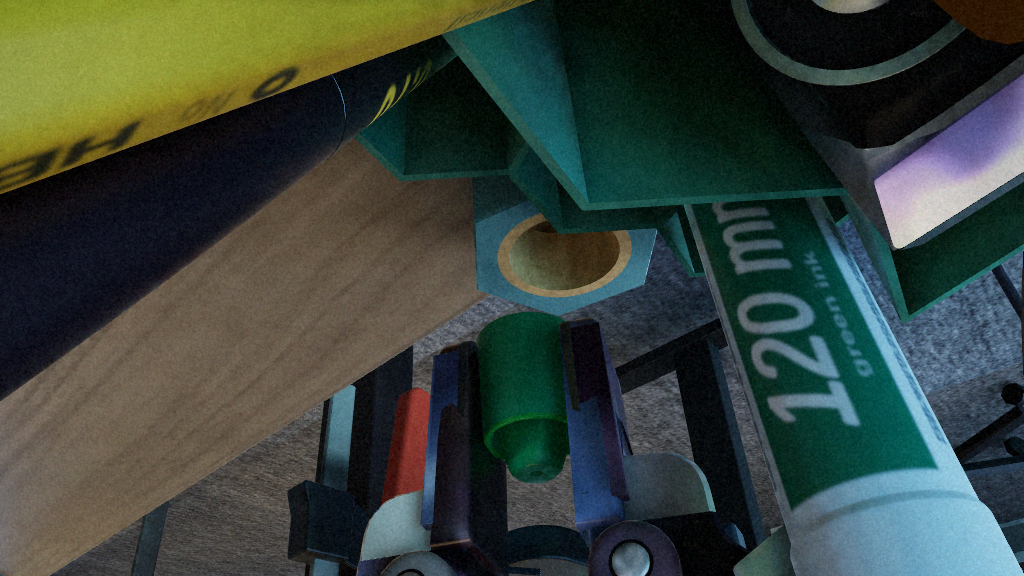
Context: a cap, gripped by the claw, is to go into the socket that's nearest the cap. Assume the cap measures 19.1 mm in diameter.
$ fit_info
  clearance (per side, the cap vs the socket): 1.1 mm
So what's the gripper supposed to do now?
Move the cap 8.9 mm right and 7.9 mm closer to the camera. Then push it straight in.
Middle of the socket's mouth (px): [564, 255]
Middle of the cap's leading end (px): [526, 341]
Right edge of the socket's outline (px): [619, 250]
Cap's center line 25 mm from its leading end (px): [535, 463]
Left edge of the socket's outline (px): [509, 261]
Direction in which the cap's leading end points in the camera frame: [-0.05, -0.77, 0.64]
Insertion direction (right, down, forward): [-0.05, -0.78, 0.62]
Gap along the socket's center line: 13.6 mm
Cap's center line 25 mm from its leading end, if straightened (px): [536, 465]
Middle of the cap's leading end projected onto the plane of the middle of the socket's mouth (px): [521, 286]
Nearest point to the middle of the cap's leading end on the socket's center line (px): [572, 312]
